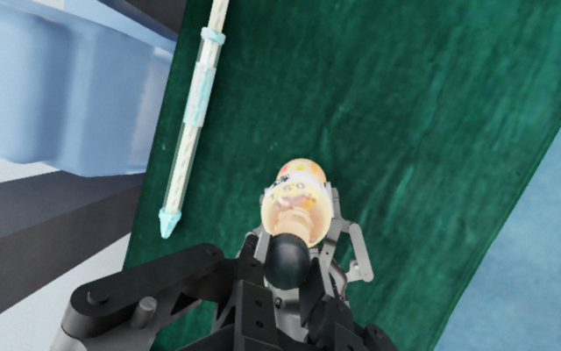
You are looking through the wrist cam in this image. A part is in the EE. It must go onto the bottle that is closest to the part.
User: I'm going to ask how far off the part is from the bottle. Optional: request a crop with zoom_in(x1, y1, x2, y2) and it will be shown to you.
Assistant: zoom_in(220, 190, 330, 300)
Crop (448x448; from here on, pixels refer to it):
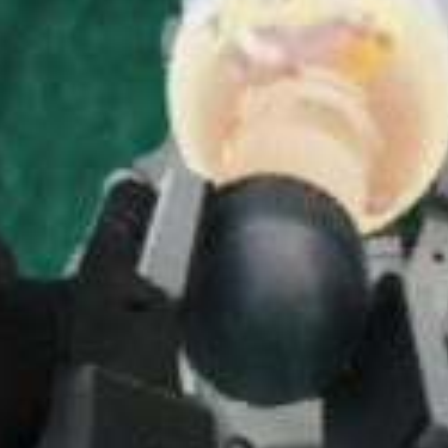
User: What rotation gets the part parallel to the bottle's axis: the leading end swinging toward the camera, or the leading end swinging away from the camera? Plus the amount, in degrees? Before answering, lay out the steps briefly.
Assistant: If it were straight, the part would be seen about 28° from end-on
It's seen about 23° from end-on
Its rear end leans 28 - 23 = 5° toward the camera, so its leading end points away from the camera
=> Toward, 5°
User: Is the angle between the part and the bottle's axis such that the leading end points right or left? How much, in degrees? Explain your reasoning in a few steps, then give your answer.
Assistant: Leading end at (268, 266)
10 mm back along its center line: (270, 294)
If it were straight, that would be at (262, 299)
The difference has a component of 7.5 px right
At about 6.96 px/mm, that's 7.5 / 6.96 = 1.1 mm
Its rear end leans asin(1.1 / 10) = 6° that way, so its leading end points left
=> Left, 6°
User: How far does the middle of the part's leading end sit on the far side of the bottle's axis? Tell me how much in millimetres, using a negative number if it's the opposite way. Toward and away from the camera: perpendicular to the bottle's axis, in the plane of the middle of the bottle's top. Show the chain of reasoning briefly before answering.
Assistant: Leading end at (268, 266), bottle at (295, 193)
Gap along the axis ≈ 27.4 mm
Pushed straight on, it lands at (282, 193)
Its miss has a component of 2.0 px away from the camera
Scale that way ≈ 5.3 px/mm
Offset = 2.0 / 5.3 = 0.4 mm
=> +0.4
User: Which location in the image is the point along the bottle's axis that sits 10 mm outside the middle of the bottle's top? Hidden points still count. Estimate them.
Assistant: (291, 218)
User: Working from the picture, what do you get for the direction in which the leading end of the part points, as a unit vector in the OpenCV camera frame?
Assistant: [-0.01, -0.12, 0.99]
